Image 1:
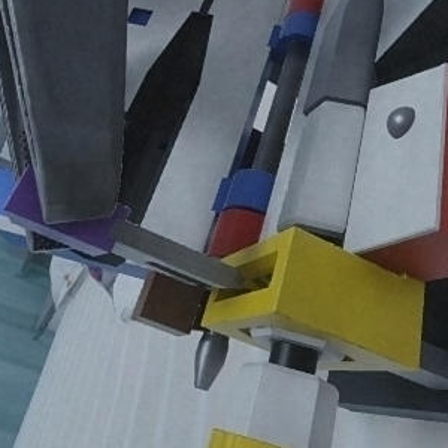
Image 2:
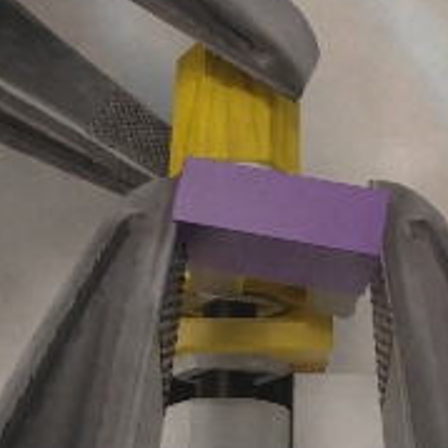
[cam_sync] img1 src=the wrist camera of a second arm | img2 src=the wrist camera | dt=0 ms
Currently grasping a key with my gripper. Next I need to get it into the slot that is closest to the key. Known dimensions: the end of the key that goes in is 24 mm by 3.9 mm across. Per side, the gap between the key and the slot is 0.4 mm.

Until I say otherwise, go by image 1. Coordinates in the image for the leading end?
(224, 283)

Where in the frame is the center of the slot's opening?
(242, 278)

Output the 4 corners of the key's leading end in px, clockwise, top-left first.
(209, 275), (248, 277), (243, 292), (205, 287)

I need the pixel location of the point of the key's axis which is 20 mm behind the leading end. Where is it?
(133, 244)

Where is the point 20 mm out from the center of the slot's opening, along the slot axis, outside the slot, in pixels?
(147, 238)

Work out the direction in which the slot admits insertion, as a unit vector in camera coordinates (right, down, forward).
[0.85, 0.44, 0.27]

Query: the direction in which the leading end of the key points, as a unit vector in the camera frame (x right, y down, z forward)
[0.85, 0.45, 0.27]

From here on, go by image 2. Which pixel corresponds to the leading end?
(273, 298)

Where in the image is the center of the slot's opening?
(227, 299)

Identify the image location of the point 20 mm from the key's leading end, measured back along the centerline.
(277, 260)

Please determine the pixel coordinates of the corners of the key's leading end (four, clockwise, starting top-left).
(202, 276), (348, 302), (345, 319), (198, 293)

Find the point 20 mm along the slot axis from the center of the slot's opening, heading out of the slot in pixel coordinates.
(224, 262)

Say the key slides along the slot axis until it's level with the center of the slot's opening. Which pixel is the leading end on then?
(273, 299)

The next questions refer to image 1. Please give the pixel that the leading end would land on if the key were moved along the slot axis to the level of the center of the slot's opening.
(228, 284)

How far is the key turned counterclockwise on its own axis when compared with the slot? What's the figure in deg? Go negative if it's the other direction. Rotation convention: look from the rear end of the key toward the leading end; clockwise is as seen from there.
-10

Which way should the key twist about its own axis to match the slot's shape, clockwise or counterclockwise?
counterclockwise

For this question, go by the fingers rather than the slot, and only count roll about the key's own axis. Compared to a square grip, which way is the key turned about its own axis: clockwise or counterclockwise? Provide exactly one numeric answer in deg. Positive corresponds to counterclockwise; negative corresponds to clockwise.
-9

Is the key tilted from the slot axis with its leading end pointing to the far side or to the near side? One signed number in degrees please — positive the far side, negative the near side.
0

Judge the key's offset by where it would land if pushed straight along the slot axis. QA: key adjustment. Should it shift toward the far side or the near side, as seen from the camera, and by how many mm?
Near side, 7 mm

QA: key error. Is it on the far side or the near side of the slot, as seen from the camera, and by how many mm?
Far side, 7 mm

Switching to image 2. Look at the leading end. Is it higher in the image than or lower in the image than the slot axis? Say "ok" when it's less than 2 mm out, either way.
ok
